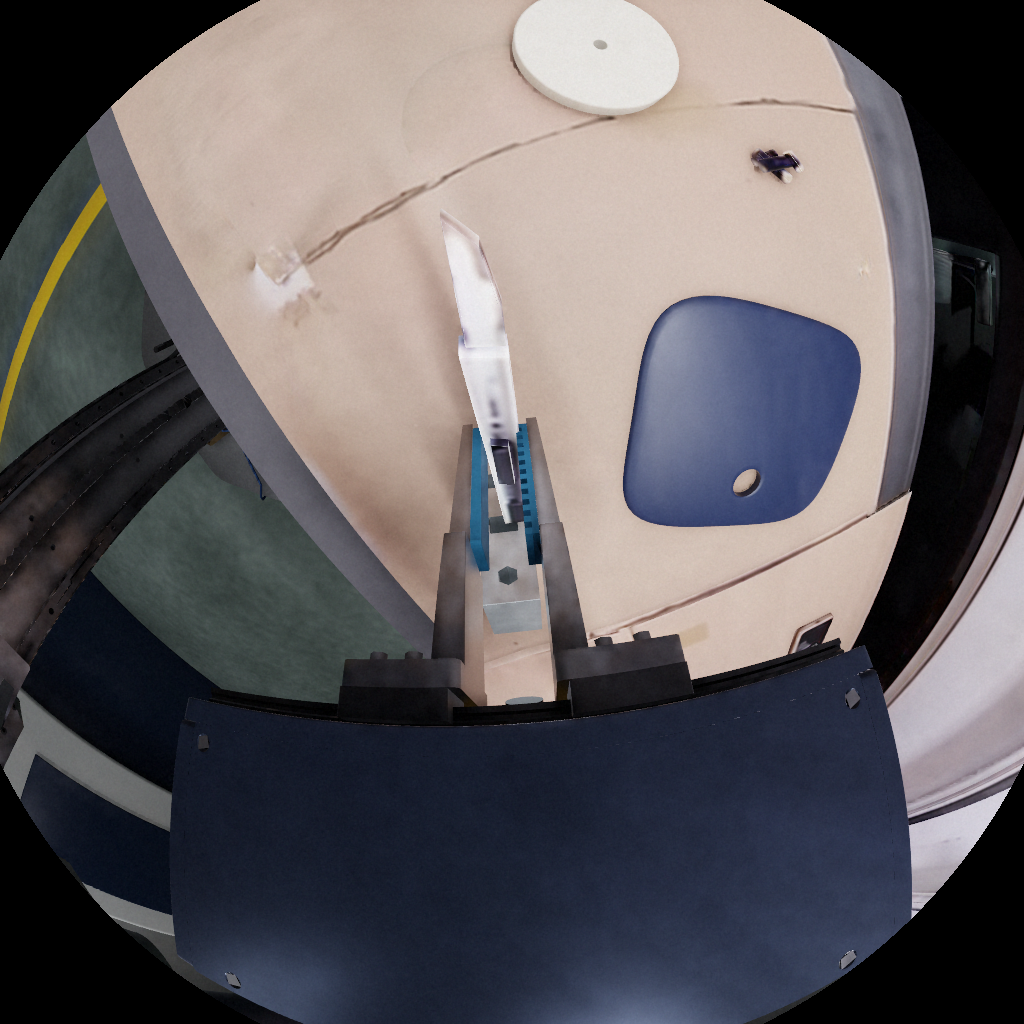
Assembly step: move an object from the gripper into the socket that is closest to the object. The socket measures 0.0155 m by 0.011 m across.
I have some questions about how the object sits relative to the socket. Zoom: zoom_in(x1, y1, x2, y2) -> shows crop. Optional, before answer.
zoom_in(440, 420, 570, 550)
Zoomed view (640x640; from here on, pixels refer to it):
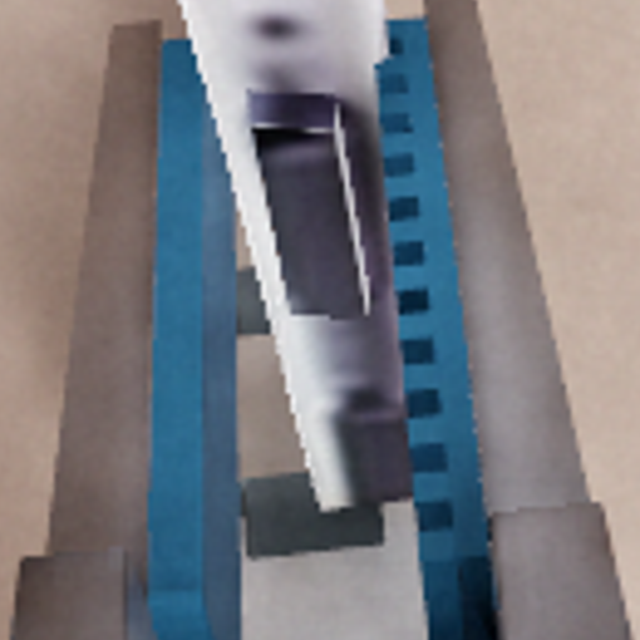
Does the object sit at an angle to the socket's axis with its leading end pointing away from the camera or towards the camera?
Away
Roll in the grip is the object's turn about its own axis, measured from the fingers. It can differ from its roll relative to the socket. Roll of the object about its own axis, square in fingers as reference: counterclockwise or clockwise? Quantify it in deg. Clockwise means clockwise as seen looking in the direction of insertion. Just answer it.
Counterclockwise, 0.3 deg
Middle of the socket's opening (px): (312, 511)
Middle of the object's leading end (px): (378, 470)
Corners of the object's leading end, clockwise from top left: (314, 439), (435, 426), (443, 501), (320, 514)
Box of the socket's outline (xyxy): [241, 463, 386, 560]
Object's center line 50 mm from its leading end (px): (342, 258)
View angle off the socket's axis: 34.7 deg
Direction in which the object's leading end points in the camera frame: [0.07, 0.37, 0.93]
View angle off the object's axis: 21.5 deg
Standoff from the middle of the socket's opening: 5.7 mm
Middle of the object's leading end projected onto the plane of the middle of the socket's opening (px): (382, 499)
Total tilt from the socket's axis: 14.1 deg
